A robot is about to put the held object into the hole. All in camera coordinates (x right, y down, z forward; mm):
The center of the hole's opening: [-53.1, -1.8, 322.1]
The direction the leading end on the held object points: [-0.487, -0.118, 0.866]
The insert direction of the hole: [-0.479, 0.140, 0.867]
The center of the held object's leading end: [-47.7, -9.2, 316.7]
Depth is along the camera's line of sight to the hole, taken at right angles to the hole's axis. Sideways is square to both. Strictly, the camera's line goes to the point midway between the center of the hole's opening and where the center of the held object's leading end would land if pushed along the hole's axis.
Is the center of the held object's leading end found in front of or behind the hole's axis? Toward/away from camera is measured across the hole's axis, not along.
Behind
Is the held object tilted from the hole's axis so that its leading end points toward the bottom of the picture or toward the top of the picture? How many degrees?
Up, 14°
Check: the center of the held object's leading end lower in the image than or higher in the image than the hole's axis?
Higher
